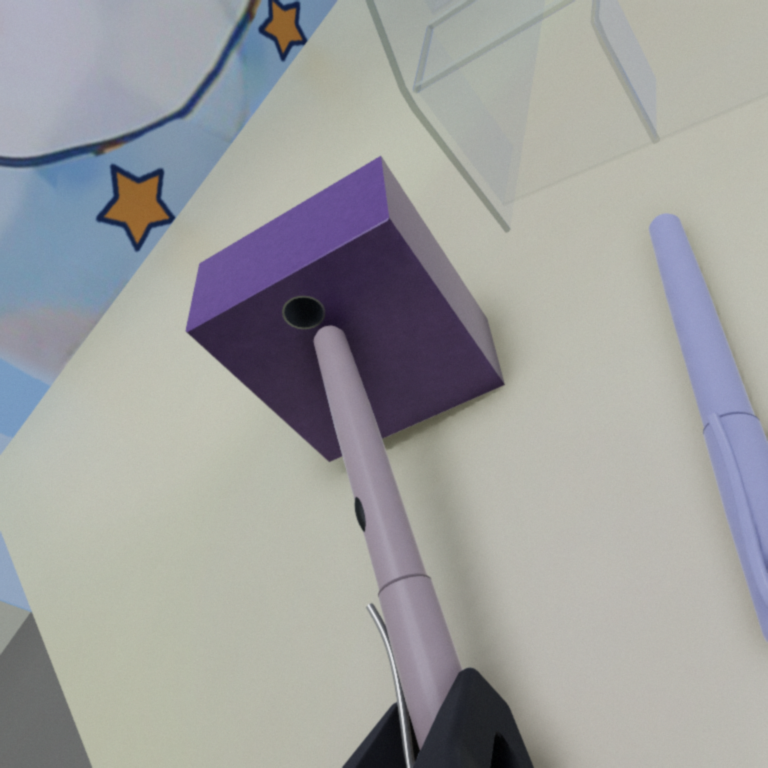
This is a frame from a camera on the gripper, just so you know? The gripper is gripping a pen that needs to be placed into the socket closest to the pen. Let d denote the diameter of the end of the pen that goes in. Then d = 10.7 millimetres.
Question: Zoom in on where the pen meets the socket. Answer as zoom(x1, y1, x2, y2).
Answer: zoom(260, 280, 410, 430)
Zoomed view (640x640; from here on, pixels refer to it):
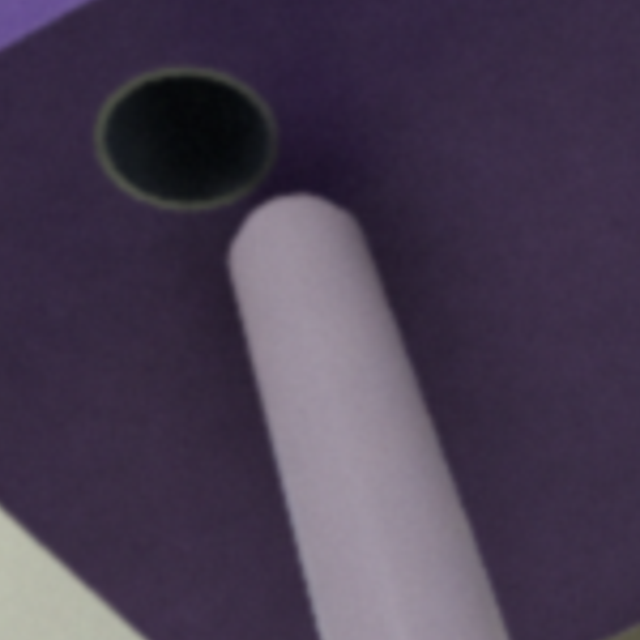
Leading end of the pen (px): (290, 231)
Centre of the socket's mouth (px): (186, 140)
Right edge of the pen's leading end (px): (353, 222)
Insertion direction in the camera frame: [-0.07, -0.71, 0.70]
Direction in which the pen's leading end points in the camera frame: [-0.26, -0.75, 0.60]
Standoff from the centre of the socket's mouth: 3.1 mm
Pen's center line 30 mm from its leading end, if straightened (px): (294, 530)
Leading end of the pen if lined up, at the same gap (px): (186, 167)
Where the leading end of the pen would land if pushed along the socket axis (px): (289, 203)

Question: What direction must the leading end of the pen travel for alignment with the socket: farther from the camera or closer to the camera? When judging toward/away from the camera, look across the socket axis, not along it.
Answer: Closer

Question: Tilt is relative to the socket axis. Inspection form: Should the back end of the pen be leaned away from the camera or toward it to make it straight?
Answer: The back end should be leaned 5.4° toward the camera.

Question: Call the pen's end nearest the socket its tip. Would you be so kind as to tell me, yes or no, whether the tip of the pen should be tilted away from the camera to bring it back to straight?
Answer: Yes

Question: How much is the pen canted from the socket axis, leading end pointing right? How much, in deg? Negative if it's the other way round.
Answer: -11.9

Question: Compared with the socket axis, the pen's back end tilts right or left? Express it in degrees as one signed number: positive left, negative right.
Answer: -11.9
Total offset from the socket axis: 9.5 mm
